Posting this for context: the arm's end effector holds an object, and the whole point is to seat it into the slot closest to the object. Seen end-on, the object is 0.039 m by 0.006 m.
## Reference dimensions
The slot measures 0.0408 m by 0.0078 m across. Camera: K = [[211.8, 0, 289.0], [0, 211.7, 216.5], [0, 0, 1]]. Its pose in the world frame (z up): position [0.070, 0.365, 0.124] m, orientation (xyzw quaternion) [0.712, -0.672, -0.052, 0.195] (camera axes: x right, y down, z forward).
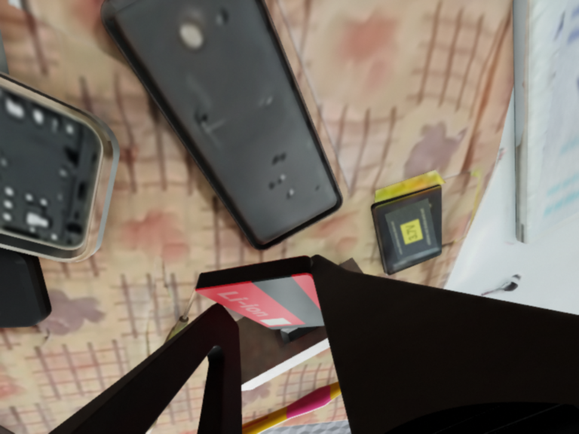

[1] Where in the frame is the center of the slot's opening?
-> (314, 319)
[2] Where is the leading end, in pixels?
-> (306, 320)
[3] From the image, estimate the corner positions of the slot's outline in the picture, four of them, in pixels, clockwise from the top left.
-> (279, 330), (342, 295), (350, 308), (284, 344)
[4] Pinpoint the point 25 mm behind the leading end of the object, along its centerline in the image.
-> (290, 308)
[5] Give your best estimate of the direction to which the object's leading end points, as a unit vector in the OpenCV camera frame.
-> [0.34, 0.59, 0.74]
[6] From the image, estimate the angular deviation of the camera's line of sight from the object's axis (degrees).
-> 20
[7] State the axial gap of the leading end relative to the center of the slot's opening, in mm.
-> 7.8
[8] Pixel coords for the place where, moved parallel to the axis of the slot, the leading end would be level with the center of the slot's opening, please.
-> (309, 323)
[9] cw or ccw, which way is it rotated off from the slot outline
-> cw
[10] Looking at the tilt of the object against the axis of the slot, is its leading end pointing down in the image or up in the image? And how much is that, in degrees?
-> 2° down
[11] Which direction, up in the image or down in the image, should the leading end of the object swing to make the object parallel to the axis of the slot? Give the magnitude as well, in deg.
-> 2° up
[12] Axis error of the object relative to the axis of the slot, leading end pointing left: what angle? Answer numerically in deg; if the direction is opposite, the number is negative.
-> -1
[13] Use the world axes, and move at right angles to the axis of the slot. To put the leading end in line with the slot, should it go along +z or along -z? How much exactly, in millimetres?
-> 0.5 mm -z
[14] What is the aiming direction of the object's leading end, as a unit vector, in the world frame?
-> [-0.77, -0.49, -0.41]
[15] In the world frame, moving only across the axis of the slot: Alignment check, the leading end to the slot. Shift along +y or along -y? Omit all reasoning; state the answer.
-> -y
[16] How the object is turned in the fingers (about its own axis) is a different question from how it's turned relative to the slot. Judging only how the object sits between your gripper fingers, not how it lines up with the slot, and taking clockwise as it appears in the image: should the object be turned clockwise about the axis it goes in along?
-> No
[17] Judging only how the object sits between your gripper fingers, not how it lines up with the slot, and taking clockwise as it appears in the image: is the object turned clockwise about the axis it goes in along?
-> Yes
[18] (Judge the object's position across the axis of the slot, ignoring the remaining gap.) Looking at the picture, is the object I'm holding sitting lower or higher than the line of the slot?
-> lower
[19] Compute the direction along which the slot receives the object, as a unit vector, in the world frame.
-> [-0.76, -0.48, -0.45]
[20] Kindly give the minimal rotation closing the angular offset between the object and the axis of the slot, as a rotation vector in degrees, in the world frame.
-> [1, -2, 0]
